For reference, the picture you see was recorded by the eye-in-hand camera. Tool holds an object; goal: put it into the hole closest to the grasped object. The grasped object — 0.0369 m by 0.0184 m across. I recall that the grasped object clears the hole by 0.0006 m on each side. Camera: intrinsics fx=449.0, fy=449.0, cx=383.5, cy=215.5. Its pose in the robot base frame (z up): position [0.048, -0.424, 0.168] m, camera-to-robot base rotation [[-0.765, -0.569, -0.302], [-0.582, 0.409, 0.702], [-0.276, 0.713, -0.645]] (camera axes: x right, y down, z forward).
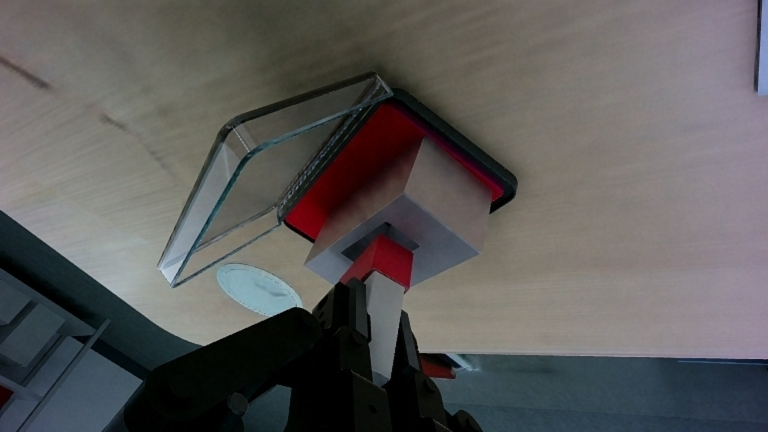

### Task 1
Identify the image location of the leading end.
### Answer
[375, 267]
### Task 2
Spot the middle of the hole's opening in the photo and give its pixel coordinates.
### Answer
[378, 249]
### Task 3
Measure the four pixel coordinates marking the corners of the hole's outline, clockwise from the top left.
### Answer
[340, 252], [386, 221], [420, 246], [371, 274]
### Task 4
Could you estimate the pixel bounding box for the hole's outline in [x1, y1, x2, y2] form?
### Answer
[340, 221, 420, 274]
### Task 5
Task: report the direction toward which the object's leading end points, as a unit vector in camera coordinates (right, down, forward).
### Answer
[0.13, -0.58, 0.80]
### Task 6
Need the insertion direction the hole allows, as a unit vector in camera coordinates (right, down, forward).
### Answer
[0.28, -0.71, 0.64]
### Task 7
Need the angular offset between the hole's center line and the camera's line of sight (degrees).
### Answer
54
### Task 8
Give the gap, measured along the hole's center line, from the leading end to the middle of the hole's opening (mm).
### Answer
5.9
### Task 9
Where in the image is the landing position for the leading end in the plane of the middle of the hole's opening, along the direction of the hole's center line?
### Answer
[378, 257]
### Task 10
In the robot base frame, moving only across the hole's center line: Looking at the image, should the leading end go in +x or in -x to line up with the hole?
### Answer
+x
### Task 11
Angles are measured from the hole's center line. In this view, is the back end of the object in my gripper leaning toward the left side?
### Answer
No
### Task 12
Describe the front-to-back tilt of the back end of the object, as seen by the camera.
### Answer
Leaning toward the camera
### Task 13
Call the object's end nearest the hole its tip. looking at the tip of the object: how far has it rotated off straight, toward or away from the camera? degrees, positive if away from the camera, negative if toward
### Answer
+13°
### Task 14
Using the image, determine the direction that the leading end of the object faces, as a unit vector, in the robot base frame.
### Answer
[-0.01, 0.25, -0.97]
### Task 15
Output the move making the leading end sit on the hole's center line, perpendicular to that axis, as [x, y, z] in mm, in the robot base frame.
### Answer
[3.6, -4.5, 0.0]
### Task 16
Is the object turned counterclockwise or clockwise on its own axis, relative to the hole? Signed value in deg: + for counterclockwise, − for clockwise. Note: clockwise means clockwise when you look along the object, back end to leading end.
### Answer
+7
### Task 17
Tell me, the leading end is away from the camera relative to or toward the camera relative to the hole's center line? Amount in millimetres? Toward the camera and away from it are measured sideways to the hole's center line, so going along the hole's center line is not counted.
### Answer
5.6 mm away
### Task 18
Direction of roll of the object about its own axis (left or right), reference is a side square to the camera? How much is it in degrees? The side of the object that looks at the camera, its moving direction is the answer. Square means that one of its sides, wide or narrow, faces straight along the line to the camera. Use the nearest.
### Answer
24 degrees right
